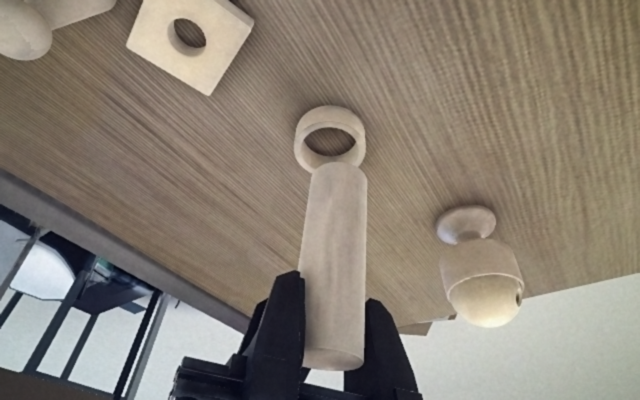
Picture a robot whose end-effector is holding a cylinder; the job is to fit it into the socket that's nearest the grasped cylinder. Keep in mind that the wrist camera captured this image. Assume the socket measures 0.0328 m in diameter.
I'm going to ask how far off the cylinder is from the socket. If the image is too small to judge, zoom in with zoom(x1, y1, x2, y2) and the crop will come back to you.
zoom(140, 50, 460, 370)
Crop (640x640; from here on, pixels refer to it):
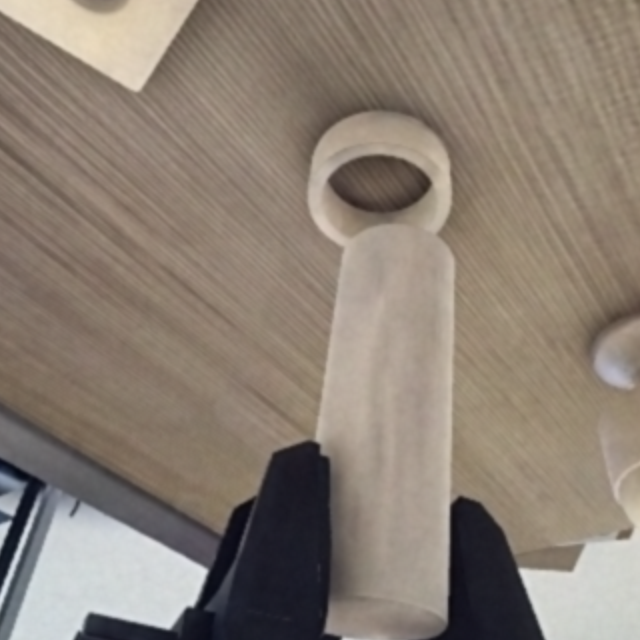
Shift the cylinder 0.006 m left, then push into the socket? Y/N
No. Swing the cylinder's back end 3° right and 5° closer to the camera, pivoting on its leading end. Then make that move, and push it straight in.
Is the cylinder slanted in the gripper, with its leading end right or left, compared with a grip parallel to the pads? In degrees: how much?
0°
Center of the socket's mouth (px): (379, 203)
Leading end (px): (398, 260)
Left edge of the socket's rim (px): (321, 201)
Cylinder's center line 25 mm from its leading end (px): (391, 338)
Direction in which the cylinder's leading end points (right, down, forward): [0.09, -0.78, 0.61]
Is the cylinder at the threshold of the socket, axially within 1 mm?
No
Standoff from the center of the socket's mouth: 0.023 m
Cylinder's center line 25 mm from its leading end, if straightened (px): (397, 333)
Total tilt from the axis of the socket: 6°
